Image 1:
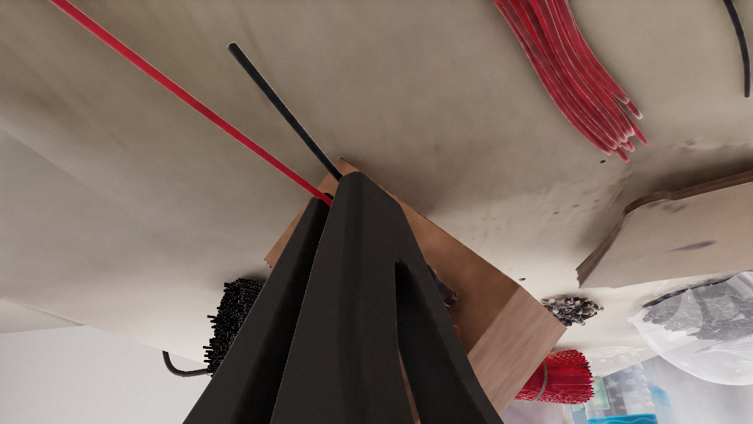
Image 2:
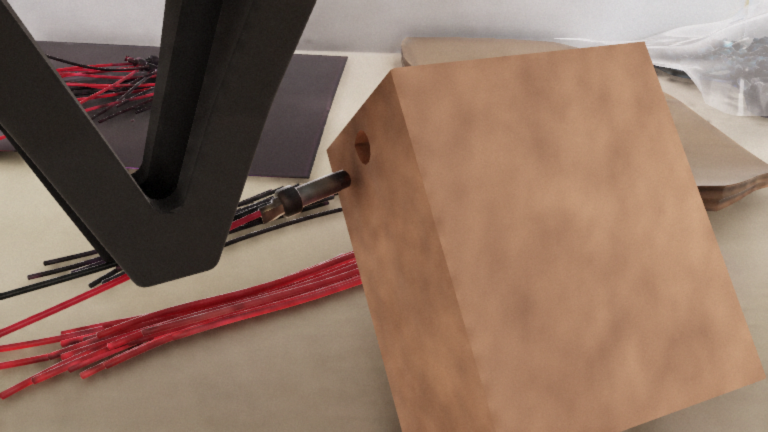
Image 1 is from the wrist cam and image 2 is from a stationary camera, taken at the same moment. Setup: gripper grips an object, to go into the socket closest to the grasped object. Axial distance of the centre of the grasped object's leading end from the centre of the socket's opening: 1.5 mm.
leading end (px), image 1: [452, 299]
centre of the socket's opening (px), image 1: [446, 335]
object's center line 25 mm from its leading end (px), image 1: [390, 250]
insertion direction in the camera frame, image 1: [0.50, 0.36, 0.79]
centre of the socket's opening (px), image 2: [362, 146]
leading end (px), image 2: [348, 177]
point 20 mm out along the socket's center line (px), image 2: [259, 162]
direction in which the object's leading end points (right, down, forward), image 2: [0.85, -0.37, 0.37]
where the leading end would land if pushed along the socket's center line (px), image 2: [355, 176]
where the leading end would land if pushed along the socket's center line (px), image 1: [454, 301]
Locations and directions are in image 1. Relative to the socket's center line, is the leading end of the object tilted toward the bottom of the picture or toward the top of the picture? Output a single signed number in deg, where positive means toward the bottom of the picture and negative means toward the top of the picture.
6
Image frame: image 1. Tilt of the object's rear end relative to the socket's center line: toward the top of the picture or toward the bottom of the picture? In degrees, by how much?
6° up
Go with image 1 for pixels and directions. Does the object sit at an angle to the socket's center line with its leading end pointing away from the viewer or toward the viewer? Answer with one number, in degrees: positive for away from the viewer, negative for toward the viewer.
-10
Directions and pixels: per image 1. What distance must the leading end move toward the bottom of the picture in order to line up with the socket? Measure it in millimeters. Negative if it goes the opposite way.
7.7
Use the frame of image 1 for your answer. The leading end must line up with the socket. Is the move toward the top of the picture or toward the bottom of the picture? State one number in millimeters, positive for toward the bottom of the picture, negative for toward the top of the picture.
7.7
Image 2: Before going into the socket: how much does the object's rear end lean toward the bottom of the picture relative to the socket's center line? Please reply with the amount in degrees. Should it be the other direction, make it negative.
12
